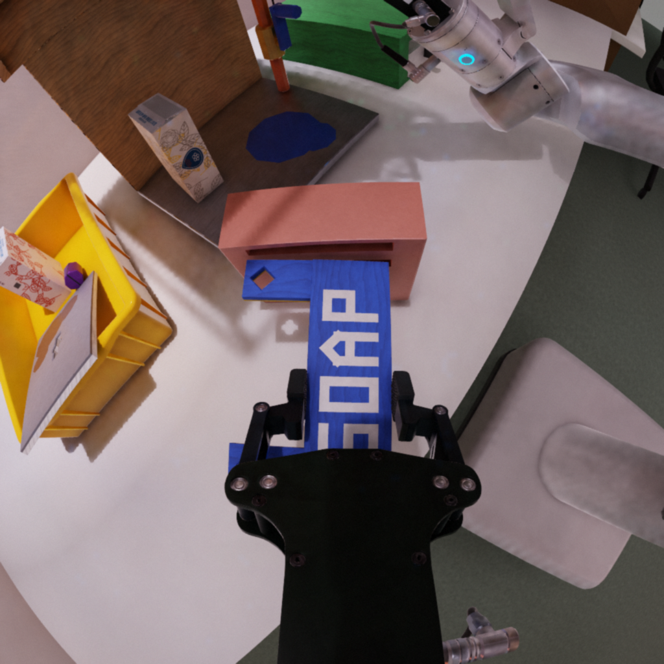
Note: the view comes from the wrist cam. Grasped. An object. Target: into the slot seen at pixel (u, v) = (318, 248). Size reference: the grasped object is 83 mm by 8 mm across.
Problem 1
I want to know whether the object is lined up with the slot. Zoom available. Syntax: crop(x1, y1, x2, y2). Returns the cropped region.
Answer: crop(90, 170, 430, 510)
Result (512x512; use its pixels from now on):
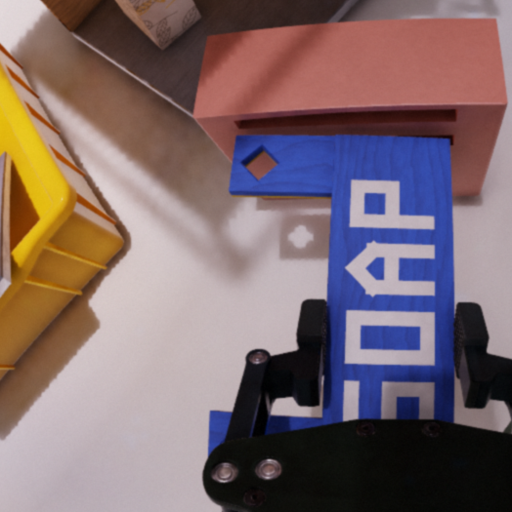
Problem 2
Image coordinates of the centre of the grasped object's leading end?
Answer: (341, 139)
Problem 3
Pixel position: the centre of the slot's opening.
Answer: (343, 118)
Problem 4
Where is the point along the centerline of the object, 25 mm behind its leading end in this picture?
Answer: (339, 198)
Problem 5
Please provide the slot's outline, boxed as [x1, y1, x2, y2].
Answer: [233, 109, 458, 129]
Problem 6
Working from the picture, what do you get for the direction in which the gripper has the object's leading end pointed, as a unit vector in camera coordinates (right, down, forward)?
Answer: [0.03, -0.96, 0.28]
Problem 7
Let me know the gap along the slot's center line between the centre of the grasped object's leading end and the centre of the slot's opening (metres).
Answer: 0.0038
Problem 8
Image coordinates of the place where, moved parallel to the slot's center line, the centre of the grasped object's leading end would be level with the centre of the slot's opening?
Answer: (342, 130)
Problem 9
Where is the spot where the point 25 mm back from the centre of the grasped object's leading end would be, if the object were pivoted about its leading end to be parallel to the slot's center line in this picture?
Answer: (340, 199)
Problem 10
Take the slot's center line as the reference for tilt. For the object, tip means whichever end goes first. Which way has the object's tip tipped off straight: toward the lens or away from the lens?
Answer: Away from the lens, by 1.8°.
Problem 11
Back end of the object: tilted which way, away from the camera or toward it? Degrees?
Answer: Toward the camera, 1.8°
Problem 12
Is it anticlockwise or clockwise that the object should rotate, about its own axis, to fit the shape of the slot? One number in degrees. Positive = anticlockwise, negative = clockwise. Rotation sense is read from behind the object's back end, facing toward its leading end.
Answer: 6.4
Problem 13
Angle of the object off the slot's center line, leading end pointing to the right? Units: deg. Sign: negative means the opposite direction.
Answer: 0.9
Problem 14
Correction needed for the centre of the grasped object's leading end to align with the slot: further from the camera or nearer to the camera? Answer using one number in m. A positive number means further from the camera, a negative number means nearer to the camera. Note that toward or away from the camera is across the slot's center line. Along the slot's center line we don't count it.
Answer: -0.0100
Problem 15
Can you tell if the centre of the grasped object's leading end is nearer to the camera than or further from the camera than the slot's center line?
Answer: Further
